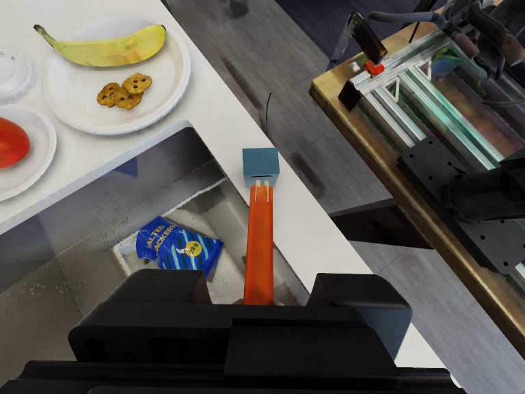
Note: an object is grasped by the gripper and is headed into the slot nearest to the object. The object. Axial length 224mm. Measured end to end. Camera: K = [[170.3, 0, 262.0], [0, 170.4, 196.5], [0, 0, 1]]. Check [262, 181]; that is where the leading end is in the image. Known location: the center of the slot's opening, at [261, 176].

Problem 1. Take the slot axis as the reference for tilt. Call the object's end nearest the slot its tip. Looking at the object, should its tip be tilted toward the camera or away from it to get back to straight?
toward
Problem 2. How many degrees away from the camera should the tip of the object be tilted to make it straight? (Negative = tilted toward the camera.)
-16.6°
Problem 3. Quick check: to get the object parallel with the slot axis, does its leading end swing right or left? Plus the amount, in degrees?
Left, 5.0°
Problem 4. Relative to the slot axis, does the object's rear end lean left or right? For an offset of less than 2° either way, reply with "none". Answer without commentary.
Left
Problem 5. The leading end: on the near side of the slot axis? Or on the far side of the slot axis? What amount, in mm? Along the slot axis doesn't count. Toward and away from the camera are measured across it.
Hard to tell from this view: somewhere between 18.0 mm to the near side and 2.0 mm to the near side. I'd look again from closer, or from another side.
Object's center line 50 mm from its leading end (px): [261, 221]
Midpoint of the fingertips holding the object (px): [257, 303]
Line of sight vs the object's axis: 56.7°
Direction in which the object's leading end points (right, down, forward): [0.03, -0.88, 0.47]
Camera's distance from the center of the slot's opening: 20.8 cm
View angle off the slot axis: 71.6°
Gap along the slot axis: 7.1 mm
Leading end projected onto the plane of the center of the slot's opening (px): [261, 175]
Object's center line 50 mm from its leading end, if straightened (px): [265, 223]
